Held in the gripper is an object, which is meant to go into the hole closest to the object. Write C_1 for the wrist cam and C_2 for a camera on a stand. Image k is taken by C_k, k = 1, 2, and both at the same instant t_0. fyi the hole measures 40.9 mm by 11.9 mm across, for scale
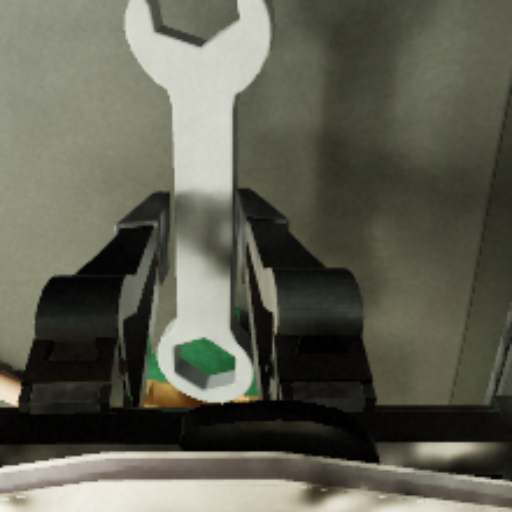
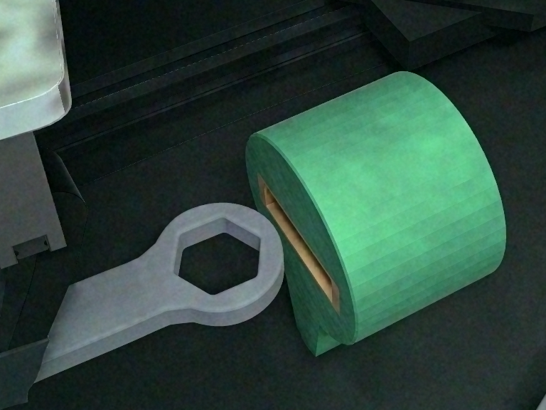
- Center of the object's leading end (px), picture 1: (207, 393)
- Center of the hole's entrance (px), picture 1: (196, 400)
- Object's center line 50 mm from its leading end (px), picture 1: (206, 292)
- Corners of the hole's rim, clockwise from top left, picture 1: (152, 381), (249, 397), (244, 420), (143, 403)
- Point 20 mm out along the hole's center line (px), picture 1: (194, 362)
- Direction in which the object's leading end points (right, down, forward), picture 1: [0.01, 0.90, 0.44]
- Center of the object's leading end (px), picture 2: (276, 236)
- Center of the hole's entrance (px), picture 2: (296, 240)
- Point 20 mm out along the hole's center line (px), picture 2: (235, 269)
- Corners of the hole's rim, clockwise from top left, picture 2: (263, 181), (331, 280), (332, 303), (266, 206)
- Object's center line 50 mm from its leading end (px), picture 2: (117, 304)
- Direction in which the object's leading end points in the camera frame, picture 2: [0.89, -0.38, 0.25]
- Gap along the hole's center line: 4.3 mm
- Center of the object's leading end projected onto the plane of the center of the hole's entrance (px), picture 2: (289, 230)
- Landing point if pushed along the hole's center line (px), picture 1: (208, 401)
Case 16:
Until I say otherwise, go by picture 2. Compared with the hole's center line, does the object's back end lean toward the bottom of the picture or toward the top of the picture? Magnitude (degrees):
Up, 2°
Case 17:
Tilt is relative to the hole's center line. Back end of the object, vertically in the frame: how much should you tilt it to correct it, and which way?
2°, down
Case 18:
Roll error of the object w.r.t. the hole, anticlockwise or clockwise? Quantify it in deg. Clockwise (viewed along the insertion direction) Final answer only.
Clockwise, 1°
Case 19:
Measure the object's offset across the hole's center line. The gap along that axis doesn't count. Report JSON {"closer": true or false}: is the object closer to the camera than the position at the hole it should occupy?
{"closer": false}
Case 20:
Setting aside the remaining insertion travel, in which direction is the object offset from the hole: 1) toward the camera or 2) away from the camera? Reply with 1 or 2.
2
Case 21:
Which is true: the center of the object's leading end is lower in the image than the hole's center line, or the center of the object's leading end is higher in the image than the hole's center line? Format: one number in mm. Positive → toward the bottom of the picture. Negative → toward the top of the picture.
-3.7
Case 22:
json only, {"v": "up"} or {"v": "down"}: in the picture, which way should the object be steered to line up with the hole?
{"v": "down"}
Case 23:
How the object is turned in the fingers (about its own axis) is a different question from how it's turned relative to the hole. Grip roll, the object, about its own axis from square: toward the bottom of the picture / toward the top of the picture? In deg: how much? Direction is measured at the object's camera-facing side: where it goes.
Down, 14°
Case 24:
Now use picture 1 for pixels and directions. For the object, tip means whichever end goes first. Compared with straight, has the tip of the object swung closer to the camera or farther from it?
farther
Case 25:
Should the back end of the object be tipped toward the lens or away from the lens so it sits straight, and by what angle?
Away from the lens, 2°
